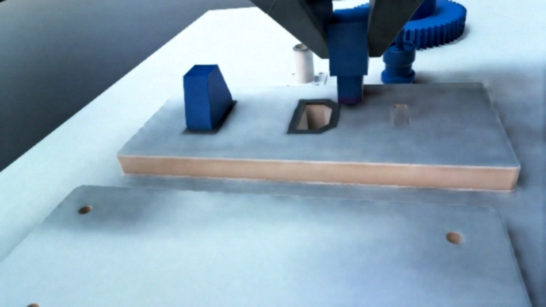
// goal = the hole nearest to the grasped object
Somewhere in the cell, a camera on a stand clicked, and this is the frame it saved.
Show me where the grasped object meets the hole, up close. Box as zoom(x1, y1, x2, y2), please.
zoom(270, 0, 450, 180)
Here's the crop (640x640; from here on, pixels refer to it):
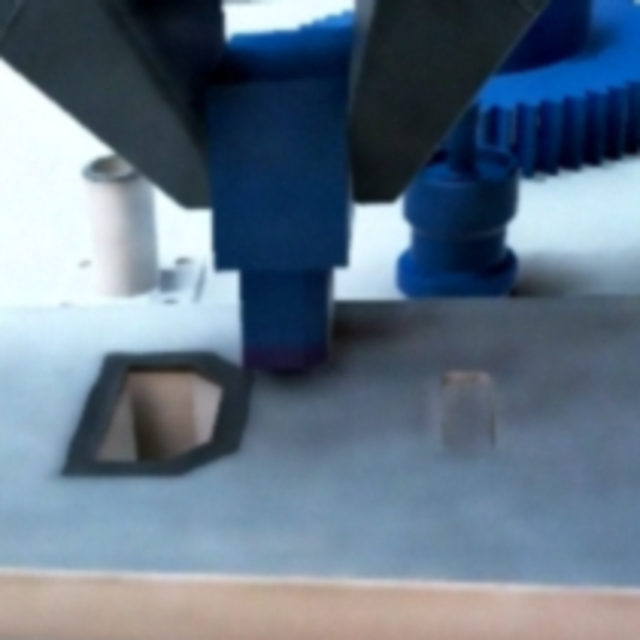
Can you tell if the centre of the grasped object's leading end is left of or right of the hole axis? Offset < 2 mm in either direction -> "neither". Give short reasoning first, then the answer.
Leading end at (290,335), hole at (164,410)
Gap along the axis ≈ 1.4 mm
Pushed straight in, it lands at (291,347)
Its miss has a component of 129.7 px right
Scale that way ≈ 10.56 px/mm
Offset = 129.7 / 10.56 = 12.3 mm
=> Right
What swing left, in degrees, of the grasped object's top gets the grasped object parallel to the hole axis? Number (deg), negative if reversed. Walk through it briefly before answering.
Leading end at (290,335)
20 mm back along its center line: (287,129)
If it were straight, that would be at (286,133)
The difference has a component of 1.2 px right
At about 11.29 px/mm, that's 1.2 / 11.29 = 0.1 mm
Its top leans asin(0.1 / 20) = 0° that way
=> 0
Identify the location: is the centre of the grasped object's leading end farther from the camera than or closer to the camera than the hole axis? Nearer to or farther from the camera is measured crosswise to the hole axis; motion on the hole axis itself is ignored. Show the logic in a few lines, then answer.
Leading end at (290,335), hole at (164,410)
Gap along the axis ≈ 1.4 mm
Pushed straight in, it lands at (291,347)
Its miss has a component of 54.1 px farther from the camera
Scale that way ≈ 4.87 px/mm
Offset = 54.1 / 4.87 = 11.1 mm
=> Farther
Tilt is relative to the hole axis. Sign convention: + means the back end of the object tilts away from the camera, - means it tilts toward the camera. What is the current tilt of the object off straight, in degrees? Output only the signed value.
+4
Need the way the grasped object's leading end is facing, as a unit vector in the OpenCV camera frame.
[0.12, 0.86, 0.50]
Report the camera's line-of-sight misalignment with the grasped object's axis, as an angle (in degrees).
68
